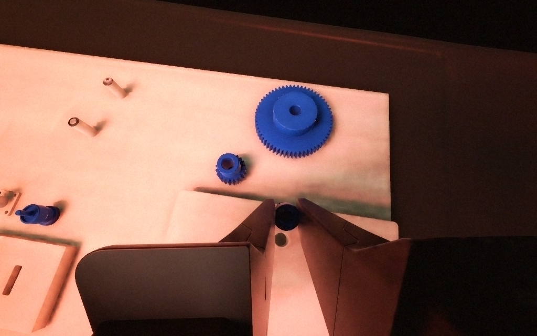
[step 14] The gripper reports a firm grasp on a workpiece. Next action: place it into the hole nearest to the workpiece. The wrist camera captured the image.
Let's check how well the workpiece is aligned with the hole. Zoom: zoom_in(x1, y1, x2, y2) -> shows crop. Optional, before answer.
zoom_in(220, 160, 340, 280)
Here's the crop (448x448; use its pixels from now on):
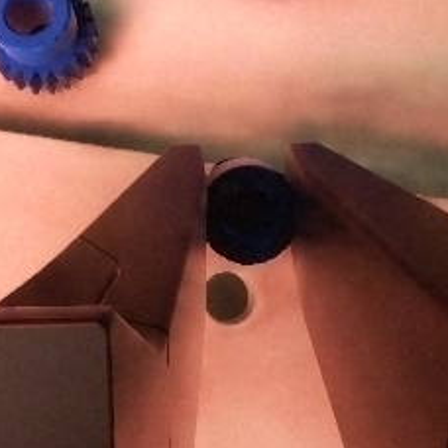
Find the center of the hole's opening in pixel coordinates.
[229, 296]
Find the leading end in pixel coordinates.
[232, 183]
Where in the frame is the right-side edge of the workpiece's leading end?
[257, 183]
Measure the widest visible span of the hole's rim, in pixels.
54 px
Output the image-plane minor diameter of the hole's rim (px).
51 px
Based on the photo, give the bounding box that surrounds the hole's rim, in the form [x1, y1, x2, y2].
[203, 270, 255, 323]
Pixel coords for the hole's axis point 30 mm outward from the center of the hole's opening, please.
[242, 299]
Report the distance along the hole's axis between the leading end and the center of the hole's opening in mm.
Can't tell exactly when looking along the axis: roughly 4 to 19 mm. A look from the side would settle it.
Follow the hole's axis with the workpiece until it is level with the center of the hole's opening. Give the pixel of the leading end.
[226, 194]
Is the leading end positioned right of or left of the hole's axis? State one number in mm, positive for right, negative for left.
-0.3
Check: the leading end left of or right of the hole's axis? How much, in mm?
Left, 0.3 mm
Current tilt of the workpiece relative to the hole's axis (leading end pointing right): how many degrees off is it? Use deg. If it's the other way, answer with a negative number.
-0.9
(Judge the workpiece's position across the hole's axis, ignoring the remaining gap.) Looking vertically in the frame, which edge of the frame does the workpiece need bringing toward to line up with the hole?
The bottom edge
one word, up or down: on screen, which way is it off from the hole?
up
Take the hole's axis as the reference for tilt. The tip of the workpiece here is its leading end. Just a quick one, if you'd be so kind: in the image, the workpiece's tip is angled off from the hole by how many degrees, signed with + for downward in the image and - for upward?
-15.1°
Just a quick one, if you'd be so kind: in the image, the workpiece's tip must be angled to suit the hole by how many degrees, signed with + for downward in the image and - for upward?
+15.1°
